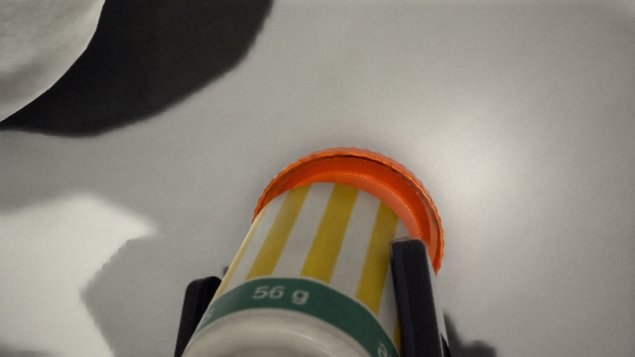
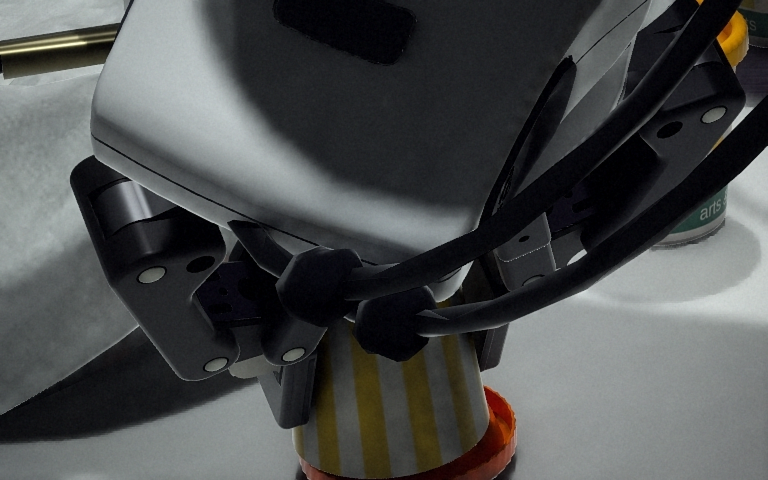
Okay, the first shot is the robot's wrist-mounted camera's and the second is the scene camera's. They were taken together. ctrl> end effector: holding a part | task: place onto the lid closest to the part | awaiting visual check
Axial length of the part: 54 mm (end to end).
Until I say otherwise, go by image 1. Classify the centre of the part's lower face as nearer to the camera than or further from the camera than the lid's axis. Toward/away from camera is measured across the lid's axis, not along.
Further

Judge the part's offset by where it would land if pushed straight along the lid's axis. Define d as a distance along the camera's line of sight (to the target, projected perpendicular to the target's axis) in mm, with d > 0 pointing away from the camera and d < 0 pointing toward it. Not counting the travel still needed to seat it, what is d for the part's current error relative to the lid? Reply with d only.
5

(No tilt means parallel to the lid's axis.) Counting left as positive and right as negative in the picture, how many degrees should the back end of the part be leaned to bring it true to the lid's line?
-2°

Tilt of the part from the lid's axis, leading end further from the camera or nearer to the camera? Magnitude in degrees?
1° further
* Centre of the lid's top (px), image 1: [344, 246]
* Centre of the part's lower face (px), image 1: [329, 265]
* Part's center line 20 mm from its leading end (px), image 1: [315, 306]
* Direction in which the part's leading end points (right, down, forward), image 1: [0.18, -0.30, 0.94]
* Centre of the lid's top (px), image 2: [405, 423]
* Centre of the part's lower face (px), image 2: [390, 426]
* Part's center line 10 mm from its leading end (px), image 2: [385, 389]
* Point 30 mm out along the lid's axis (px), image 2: [394, 312]
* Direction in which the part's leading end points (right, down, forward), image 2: [0.12, 0.89, 0.44]
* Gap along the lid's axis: 2 mm
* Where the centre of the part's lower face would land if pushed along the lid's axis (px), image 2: [391, 435]
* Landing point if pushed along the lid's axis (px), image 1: [330, 260]
